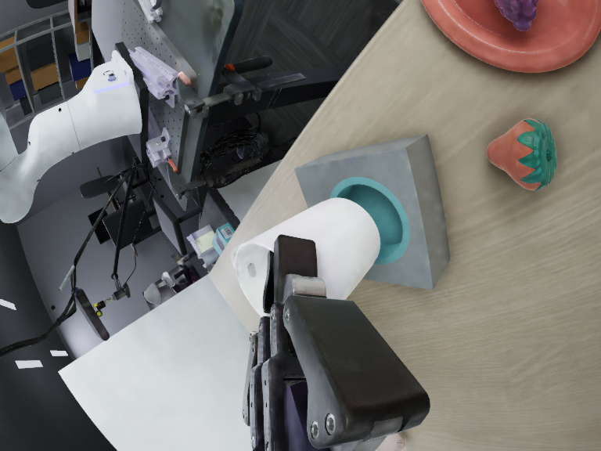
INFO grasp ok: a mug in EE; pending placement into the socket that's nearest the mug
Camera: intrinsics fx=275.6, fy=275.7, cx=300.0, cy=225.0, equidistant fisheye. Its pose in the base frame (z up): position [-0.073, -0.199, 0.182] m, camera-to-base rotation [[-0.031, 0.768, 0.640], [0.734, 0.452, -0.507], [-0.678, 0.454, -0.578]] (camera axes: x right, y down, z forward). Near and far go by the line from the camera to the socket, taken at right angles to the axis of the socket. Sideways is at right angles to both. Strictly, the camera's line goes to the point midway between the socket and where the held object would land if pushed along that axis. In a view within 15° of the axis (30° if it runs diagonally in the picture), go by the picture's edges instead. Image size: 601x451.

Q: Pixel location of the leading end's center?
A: (345, 235)
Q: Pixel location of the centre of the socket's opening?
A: (366, 223)
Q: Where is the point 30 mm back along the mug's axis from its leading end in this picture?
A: (324, 253)
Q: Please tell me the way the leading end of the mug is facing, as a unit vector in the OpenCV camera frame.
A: [0.63, -0.43, 0.65]
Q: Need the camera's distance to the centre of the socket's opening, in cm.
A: 23.1 cm
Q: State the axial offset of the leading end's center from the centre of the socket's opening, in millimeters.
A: 19.0 mm
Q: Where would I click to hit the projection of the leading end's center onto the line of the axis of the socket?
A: (353, 234)
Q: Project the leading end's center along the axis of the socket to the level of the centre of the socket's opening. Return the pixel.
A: (358, 224)
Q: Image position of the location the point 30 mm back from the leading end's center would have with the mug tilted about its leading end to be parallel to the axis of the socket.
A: (321, 254)
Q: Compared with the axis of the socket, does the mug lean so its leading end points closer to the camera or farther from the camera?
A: Farther
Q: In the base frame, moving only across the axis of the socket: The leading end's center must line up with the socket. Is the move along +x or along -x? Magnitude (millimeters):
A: -x, 5.2 mm
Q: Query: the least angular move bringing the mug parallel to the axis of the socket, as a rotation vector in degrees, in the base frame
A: [3, 4, 0]
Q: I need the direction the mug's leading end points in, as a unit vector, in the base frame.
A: [0.07, -0.06, -1.00]
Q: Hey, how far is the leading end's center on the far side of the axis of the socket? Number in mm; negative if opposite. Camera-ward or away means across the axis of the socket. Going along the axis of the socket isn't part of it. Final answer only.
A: 8.0
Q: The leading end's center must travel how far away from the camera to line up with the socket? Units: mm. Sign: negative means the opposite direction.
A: -8.0
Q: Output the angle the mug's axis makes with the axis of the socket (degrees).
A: 5°
